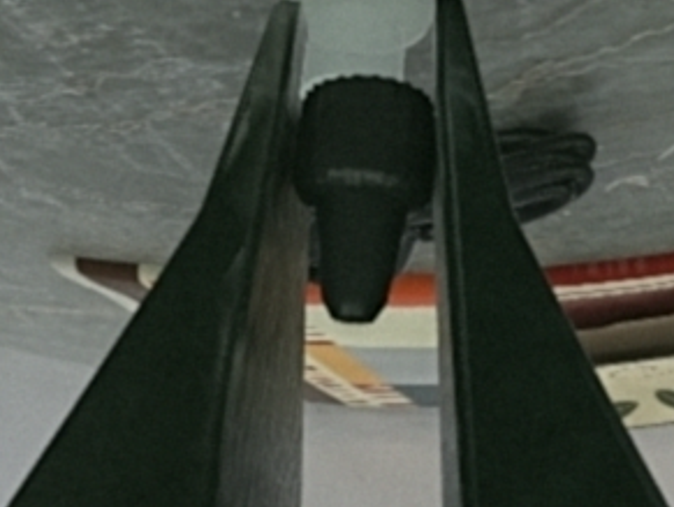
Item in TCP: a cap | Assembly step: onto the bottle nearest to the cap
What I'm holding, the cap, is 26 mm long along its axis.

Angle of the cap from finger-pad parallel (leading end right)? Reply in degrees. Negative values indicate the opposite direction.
+1
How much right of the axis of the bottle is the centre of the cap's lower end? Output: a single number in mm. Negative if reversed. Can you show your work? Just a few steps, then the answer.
Leading end at [369, 106], bottle at [350, 99]
Gap along the axis ≈ 0.8 mm
Pushed straight on, it lands at [369, 100]
Its miss has a component of 18.9 px right
Scale that way ≈ 8.75 px/mm
Offset = 18.9 / 8.75 = 2.2 mm
Final answer: +2.2
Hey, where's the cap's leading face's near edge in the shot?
[372, 73]
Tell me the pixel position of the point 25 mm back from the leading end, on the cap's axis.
[353, 315]
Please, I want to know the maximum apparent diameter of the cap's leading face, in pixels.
134 px
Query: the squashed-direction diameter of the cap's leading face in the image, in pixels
61 px
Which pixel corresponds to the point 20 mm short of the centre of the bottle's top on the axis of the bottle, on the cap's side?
[334, 261]
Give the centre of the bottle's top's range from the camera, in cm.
10.1 cm
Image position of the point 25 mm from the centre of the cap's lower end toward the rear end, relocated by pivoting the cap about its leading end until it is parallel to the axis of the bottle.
[351, 314]
